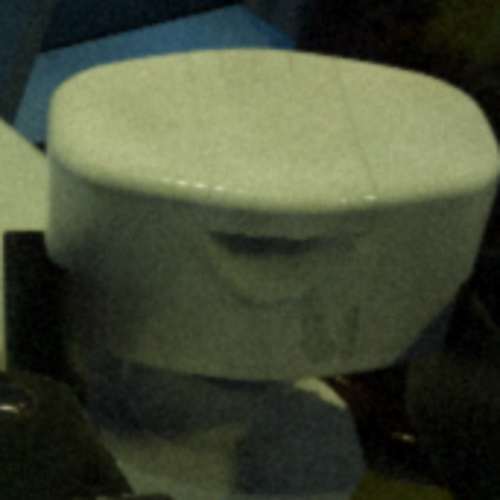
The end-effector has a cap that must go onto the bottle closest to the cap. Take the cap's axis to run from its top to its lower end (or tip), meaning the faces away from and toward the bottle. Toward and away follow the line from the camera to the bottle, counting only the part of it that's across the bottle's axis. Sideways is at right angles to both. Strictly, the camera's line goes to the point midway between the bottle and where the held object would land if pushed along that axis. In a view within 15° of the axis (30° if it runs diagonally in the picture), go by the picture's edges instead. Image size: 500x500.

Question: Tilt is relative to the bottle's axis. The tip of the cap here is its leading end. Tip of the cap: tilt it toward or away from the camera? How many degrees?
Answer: Toward, 7°

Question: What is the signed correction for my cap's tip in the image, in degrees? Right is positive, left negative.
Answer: -13°

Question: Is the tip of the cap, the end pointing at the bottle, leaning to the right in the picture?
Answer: Yes

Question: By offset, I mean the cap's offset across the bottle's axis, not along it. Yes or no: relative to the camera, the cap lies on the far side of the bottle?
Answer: No

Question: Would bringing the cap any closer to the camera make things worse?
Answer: Yes
